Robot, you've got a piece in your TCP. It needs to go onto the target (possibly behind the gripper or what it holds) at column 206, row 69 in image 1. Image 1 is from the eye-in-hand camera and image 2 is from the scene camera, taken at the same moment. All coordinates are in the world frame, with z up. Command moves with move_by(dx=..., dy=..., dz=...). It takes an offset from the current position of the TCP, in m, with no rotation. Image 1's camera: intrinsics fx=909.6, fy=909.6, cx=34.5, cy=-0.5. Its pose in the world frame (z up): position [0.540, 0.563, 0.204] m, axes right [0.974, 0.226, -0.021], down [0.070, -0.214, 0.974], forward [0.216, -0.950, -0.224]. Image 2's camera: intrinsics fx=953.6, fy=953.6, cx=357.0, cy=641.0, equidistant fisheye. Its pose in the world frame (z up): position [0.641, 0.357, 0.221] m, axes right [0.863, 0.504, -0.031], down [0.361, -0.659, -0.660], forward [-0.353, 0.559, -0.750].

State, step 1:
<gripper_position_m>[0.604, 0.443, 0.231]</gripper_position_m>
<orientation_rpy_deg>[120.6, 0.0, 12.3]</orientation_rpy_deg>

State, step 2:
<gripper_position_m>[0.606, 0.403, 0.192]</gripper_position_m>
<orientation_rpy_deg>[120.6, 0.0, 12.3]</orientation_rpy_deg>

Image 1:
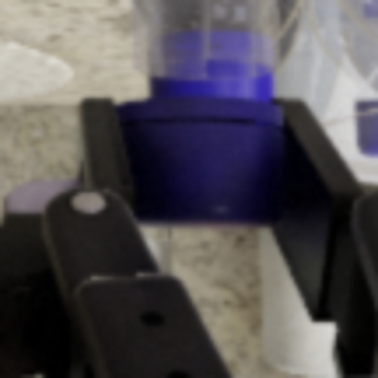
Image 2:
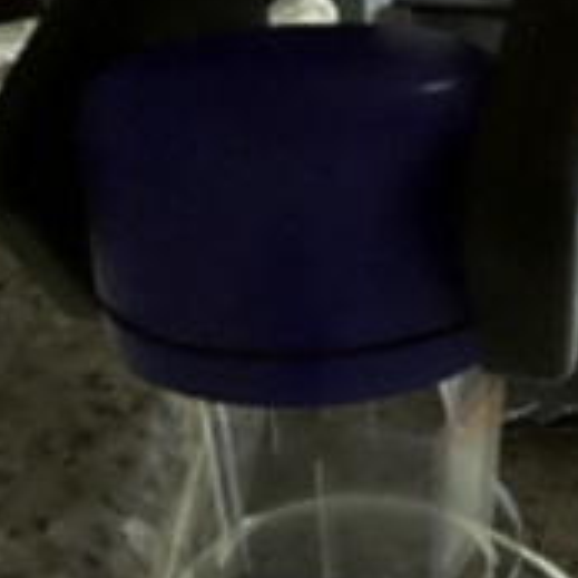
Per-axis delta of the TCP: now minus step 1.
[0.002, -0.040, -0.039]
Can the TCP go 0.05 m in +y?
move_by(dx=0.000, dy=0.050, dz=0.000)
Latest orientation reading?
[120.6, 0.0, 12.3]
